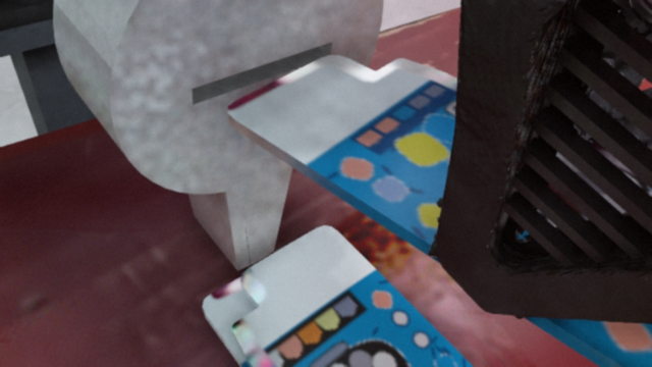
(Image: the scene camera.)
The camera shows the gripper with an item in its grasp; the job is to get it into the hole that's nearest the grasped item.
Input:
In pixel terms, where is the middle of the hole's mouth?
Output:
(267, 71)

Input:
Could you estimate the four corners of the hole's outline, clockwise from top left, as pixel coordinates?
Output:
(191, 88), (332, 41), (330, 56), (192, 104)

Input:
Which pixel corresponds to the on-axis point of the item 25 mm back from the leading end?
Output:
(353, 122)

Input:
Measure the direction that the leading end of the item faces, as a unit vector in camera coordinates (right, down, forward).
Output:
[-0.76, -0.48, 0.43]

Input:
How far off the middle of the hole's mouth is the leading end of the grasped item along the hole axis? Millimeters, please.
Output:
6 mm

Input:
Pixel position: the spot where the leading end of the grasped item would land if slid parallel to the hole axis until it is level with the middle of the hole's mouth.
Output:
(267, 70)

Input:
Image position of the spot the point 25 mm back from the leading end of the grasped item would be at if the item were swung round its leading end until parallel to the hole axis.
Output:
(340, 135)

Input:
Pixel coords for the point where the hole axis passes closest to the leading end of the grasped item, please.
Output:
(280, 83)

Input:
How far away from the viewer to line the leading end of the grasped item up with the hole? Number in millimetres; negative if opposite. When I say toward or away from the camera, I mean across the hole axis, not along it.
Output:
0

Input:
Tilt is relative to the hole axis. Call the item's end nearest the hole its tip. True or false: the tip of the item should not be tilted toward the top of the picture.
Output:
False

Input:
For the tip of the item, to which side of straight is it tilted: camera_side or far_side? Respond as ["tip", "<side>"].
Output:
["tip", "camera_side"]

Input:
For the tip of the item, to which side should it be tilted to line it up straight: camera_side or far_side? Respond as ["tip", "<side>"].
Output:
["tip", "far_side"]
